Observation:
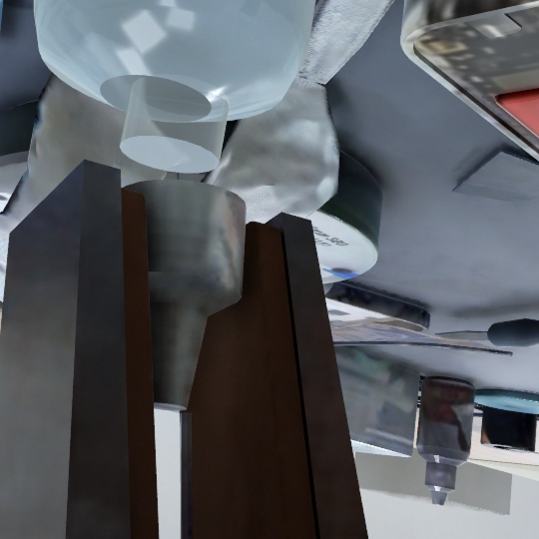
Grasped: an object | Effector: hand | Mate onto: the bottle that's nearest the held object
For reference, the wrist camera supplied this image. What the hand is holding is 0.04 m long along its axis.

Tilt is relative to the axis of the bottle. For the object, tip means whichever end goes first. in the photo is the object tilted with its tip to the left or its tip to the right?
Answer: left
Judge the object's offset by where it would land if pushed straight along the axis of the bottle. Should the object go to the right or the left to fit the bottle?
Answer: It should go to the left.
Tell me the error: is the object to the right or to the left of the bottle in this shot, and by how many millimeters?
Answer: To the right, 1.8 millimeters
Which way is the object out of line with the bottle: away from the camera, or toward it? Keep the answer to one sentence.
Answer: It is out of line away from the camera.
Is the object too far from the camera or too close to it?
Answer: Too far from the camera, by 3.8 mm.
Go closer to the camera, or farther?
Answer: Closer.
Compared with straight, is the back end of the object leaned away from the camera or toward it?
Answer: Toward the camera
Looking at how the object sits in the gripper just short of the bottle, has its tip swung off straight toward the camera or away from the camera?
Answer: Its tip has swung 4° away from the camera.
